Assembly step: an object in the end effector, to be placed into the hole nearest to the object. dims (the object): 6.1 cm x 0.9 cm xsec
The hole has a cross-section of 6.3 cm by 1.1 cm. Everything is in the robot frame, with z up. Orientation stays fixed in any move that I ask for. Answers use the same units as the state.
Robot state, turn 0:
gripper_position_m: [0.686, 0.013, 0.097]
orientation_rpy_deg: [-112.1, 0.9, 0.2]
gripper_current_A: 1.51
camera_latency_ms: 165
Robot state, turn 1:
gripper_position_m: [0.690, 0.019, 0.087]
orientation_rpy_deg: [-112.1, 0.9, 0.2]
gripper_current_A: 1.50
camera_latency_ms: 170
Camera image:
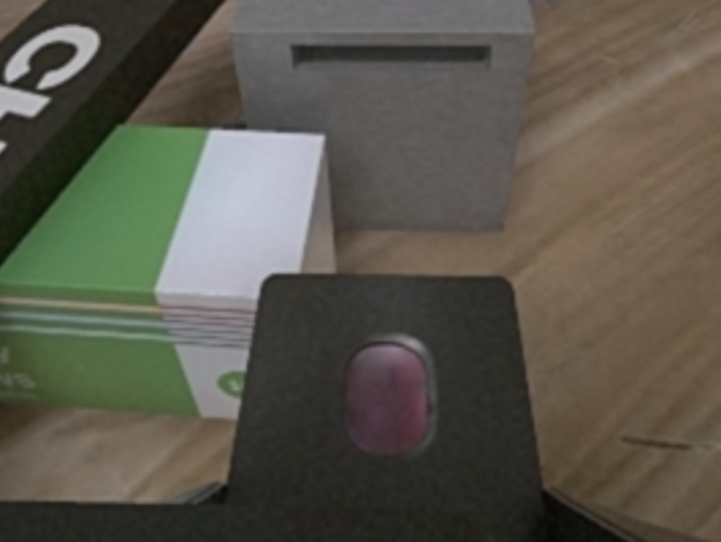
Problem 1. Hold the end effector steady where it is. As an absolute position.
[0.690, 0.019, 0.087]
